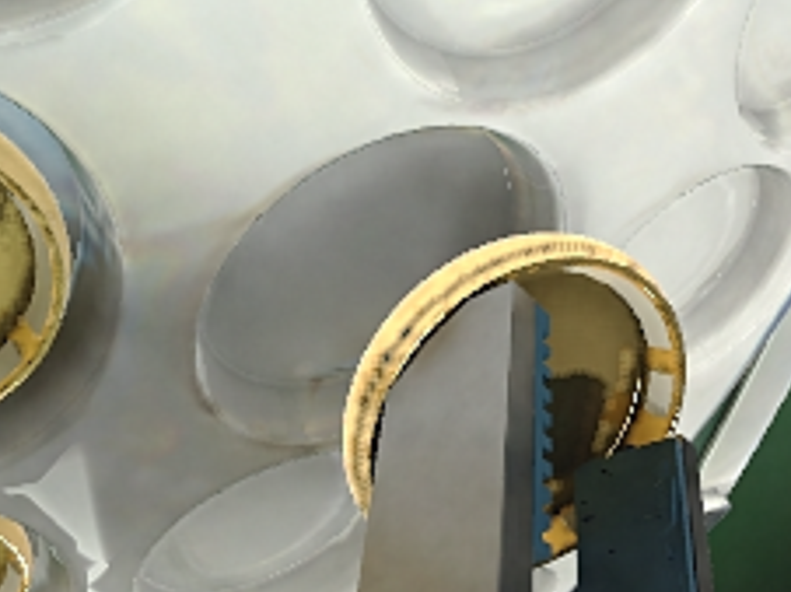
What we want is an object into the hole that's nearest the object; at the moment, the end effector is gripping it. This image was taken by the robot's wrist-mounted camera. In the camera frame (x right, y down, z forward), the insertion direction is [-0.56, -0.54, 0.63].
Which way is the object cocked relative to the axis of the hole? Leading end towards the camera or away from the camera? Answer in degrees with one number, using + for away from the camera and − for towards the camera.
+21
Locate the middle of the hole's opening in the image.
[395, 304]
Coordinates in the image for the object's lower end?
[512, 402]
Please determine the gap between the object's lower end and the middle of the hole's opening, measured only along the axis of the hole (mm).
34.3 mm
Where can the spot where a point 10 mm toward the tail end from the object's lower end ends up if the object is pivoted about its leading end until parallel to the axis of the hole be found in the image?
[542, 441]
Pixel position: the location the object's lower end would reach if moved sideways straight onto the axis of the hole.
[481, 425]
